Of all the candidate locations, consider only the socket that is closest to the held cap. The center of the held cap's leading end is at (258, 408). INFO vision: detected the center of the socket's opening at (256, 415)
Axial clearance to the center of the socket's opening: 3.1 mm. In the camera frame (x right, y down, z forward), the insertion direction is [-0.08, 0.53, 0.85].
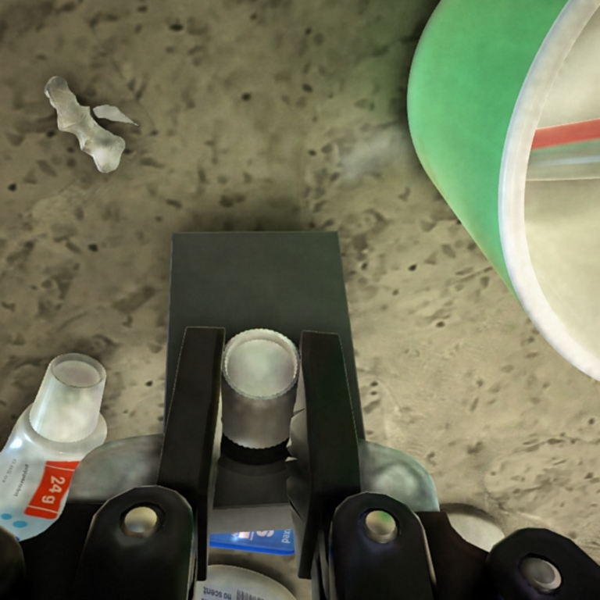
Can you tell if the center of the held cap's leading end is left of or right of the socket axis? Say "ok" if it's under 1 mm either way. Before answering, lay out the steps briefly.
Leading end at (258, 408), socket at (256, 415)
Gap along the axis ≈ 3.1 mm
Pushed straight in, it lands at (257, 414)
Its miss has a component of 0.6 px right
Scale that way ≈ 4.99 px/mm
Offset = 0.6 / 4.99 = 0.1 mm
=> ok
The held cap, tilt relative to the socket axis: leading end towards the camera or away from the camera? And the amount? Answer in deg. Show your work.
Leading end at (258, 408)
10 mm back along its center line: (260, 384)
If it were straight, that would be at (259, 387)
The difference has a component of 3.7 px away from the camera
At about 5.04 px/mm, that's 3.7 / 5.04 = 0.7 mm
Its tail end leans asin(0.7 / 10) = 4° that way, so its leading end points towards the camera
=> towards, 4 degrees
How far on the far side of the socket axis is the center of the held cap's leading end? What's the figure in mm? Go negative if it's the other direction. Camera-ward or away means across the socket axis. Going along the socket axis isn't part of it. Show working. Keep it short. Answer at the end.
Leading end at (258, 408), socket at (256, 415)
Gap along the axis ≈ 3.1 mm
Pushed straight in, it lands at (257, 414)
Its miss has a component of 1.4 px away from the camera
Scale that way ≈ 4.73 px/mm
Offset = 1.4 / 4.73 = 0.3 mm
=> 0.3
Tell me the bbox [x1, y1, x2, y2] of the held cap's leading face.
[213, 370, 301, 450]
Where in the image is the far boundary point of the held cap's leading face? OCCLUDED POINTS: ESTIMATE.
(260, 370)
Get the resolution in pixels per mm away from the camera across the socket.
4.7
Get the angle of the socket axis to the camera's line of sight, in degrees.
21 degrees
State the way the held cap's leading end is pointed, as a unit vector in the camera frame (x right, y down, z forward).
[-0.09, 0.59, 0.80]
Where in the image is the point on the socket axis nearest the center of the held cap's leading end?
(257, 410)
